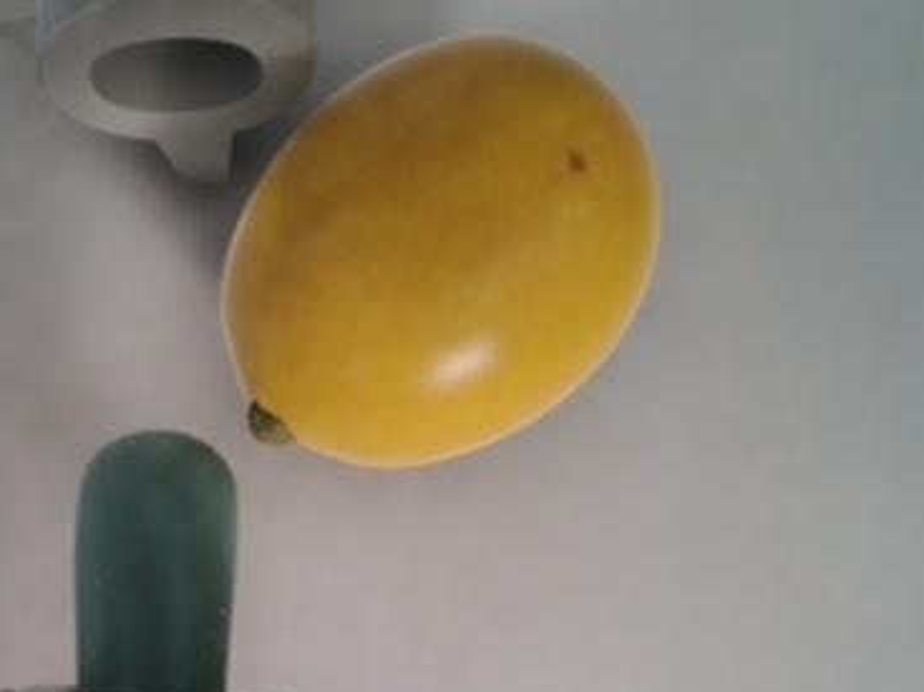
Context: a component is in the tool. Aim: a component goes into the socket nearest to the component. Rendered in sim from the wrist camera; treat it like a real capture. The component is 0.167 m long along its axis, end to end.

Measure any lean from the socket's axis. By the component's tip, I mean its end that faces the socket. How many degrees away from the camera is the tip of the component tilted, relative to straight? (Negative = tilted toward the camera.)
3.5°
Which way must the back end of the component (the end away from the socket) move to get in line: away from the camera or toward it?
Away from the camera
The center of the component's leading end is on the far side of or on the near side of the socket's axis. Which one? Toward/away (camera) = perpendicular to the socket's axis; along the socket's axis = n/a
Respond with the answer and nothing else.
far side
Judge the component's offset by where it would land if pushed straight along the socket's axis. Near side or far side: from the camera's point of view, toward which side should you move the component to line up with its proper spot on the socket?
Near side
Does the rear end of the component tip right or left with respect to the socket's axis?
left
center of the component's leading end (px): [162, 431]
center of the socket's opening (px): [176, 77]
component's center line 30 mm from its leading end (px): [150, 630]
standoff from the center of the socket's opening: 51.5 mm
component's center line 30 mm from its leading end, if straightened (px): [162, 630]
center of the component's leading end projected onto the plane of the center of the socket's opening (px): [162, 85]
